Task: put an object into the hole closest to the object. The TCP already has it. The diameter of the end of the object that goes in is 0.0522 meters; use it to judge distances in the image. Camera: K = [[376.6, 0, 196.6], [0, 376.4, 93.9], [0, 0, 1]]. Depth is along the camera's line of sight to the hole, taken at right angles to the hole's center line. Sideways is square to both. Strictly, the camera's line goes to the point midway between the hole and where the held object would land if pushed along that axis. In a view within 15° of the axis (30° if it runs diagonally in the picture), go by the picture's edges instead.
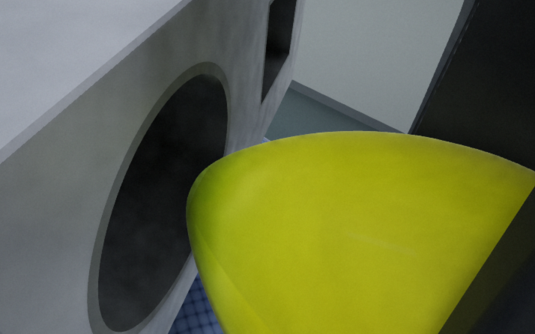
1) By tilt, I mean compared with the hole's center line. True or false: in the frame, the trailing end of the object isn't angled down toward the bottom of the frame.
False

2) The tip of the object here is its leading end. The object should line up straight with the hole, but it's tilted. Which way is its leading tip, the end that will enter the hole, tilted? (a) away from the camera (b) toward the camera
b

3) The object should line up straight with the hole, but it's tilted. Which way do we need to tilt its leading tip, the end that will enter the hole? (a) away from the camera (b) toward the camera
a

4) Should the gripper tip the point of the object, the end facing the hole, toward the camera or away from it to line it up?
Away from it

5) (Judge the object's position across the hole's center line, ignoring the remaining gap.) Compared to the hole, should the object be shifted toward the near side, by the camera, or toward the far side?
Toward the far side, 2.1 mm.

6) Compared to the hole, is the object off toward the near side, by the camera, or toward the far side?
Toward the near side, 2.1 mm.

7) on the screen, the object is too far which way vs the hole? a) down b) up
b

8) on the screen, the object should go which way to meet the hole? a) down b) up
a

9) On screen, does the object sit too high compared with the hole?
Yes
